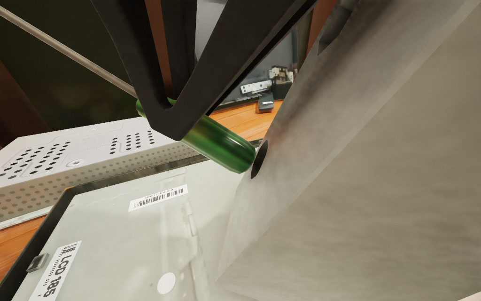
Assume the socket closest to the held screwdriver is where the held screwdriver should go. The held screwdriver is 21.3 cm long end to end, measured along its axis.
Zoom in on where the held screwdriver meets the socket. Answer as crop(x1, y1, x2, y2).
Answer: crop(150, 90, 270, 210)
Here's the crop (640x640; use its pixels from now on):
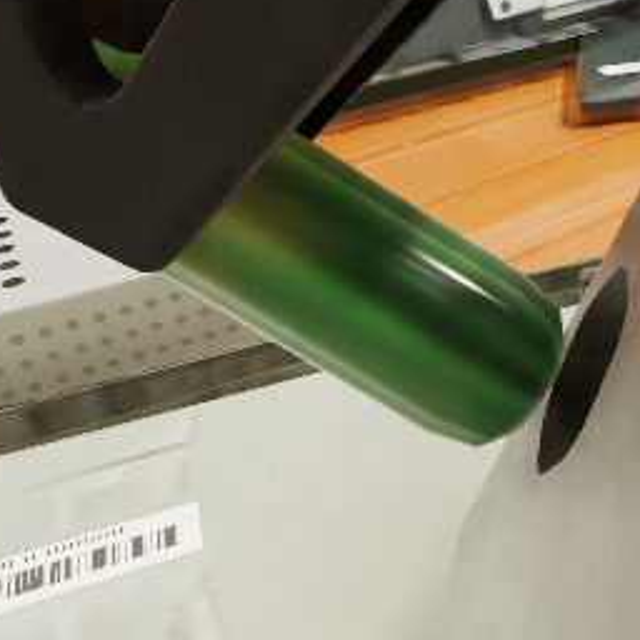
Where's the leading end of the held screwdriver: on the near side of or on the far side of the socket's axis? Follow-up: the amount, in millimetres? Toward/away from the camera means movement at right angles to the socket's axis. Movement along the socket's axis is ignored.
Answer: far side, 2.0 mm
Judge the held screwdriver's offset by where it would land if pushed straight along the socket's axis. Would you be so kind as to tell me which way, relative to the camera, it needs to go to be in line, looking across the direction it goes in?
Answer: Toward the camera
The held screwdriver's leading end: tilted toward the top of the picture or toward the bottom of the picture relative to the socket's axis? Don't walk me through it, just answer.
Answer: down
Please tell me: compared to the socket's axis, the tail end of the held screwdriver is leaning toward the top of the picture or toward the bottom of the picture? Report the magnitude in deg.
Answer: up, 9 degrees
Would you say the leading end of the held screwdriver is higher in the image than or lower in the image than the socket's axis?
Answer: lower
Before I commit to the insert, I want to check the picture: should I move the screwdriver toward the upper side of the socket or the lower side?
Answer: Move it toward the upper side in the picture.
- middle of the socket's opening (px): [580, 370]
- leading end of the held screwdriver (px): [542, 393]
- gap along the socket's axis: 2.3 mm
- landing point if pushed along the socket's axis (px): [563, 401]
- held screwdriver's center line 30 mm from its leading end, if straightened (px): [257, 280]
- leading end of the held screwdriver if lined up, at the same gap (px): [559, 361]
